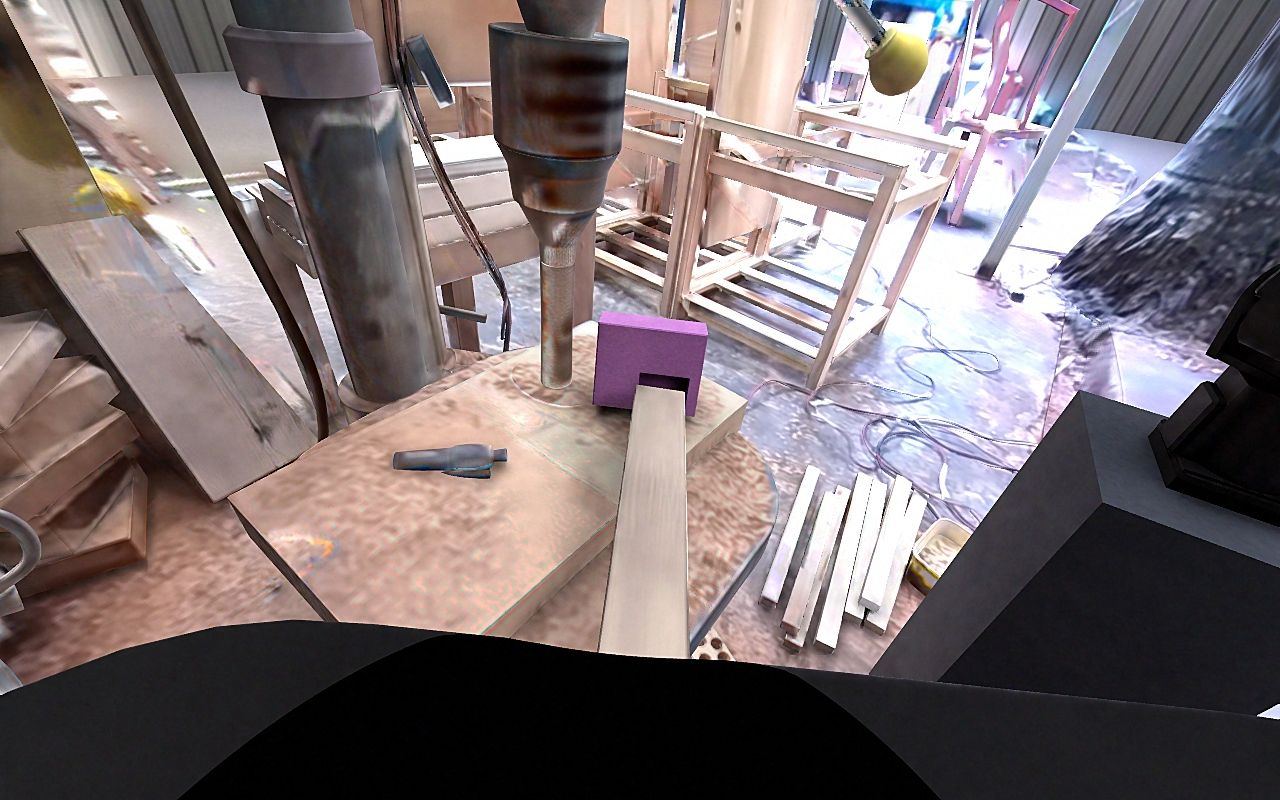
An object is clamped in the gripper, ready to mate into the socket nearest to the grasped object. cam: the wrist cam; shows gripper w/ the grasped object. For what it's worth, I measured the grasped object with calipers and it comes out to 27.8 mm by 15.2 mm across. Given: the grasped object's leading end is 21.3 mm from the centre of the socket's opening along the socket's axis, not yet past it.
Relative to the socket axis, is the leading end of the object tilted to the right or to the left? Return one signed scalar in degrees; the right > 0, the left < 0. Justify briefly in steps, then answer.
Leading end at [658, 399]
50 mm back along its center line: [654, 451]
If it were straight, that would be at [655, 442]
The difference has a component of 0.4 px to the left
At about 2.07 px/mm, that's 0.4 / 2.07 = 0.2 mm
Its tail end leans asin(0.2 / 50) = 0° that way
Answer: 0
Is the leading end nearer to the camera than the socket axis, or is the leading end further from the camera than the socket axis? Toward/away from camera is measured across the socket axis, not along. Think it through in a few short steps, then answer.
Leading end at [658, 399], socket at [662, 388]
Gap along the axis ≈ 21.3 mm
Pushed straight in, it lands at [659, 384]
Its miss has a component of 4.3 px nearer to the camera
Scale that way ≈ 1.52 px/mm
Offset = 4.3 / 1.52 = 2.8 mm
Answer: nearer
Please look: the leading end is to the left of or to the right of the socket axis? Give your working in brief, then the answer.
Leading end at [658, 399], socket at [662, 388]
Gap along the axis ≈ 21.3 mm
Pushed straight in, it lands at [659, 384]
Its miss has a component of 3.9 px to the left
Scale that way ≈ 1.65 px/mm
Offset = 3.9 / 1.65 = 2.4 mm
Answer: left
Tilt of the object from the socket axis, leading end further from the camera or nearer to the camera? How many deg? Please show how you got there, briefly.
If it were straight, the object would be seen about 25° from end-on
It's seen about 31° from end-on
Its tail end leans 31 - 25 = 6° further from the camera, so its leading end points nearer to the camera
Answer: nearer, 6 degrees
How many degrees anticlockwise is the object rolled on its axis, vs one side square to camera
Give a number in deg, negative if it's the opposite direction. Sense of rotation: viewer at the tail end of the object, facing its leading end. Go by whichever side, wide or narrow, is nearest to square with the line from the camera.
-6
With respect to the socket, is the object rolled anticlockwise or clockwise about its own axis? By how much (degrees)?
clockwise, 2 degrees
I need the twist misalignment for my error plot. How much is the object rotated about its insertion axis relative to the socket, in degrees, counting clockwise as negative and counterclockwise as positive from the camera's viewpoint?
-2°
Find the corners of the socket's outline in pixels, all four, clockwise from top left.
[639, 372], [689, 378], [685, 405], [636, 399]
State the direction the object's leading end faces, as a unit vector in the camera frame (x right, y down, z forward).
[0.06, -0.51, 0.86]
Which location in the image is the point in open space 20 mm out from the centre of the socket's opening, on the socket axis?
[662, 402]
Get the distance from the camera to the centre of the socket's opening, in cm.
32.0 cm
